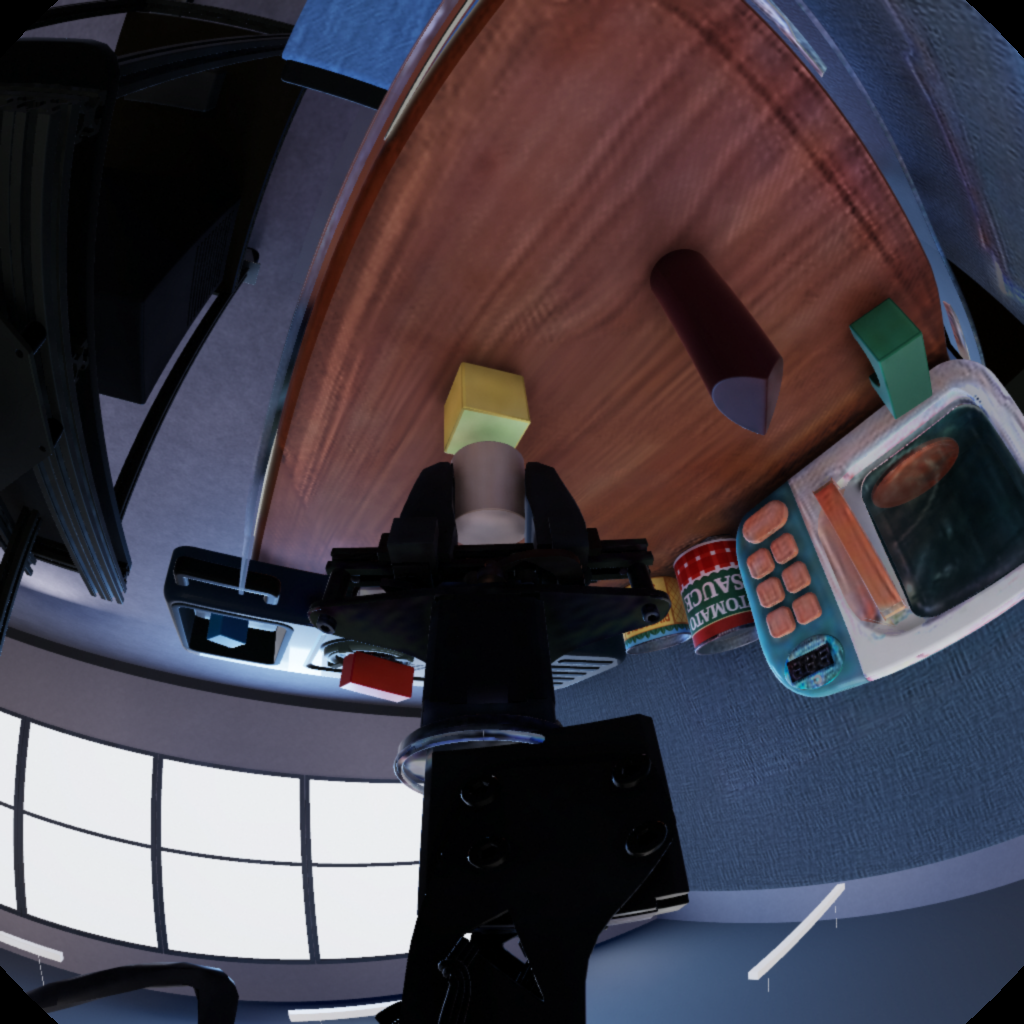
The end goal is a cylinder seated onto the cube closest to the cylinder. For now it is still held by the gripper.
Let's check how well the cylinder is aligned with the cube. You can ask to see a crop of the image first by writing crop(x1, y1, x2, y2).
crop(360, 360, 580, 580)
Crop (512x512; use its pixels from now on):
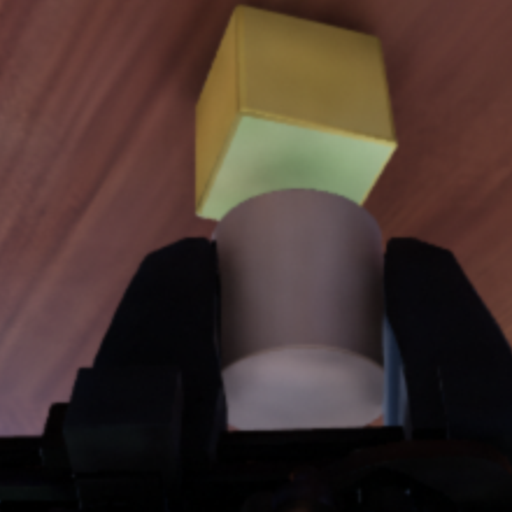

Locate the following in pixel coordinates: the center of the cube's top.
[293, 181]

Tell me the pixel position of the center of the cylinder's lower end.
[296, 243]

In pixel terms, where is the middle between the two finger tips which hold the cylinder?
[298, 298]

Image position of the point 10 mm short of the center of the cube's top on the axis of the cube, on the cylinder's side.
[296, 223]

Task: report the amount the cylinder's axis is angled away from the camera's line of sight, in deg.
52 degrees

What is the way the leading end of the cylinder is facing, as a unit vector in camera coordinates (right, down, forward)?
[-0.05, -0.85, 0.53]

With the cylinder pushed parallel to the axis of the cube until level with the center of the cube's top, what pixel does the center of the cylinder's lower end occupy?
[291, 168]

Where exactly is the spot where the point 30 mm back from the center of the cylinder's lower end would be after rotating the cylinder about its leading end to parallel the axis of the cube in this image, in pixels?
[307, 394]

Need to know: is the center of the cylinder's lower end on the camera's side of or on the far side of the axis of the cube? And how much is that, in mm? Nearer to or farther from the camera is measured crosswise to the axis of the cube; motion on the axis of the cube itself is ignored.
camera's side, 4 mm

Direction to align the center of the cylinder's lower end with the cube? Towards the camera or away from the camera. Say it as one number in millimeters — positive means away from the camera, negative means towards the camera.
4

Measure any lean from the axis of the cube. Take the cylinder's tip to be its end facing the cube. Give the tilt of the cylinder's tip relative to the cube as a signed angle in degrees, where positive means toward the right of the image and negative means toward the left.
+2°

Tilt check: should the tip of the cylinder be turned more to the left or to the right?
left
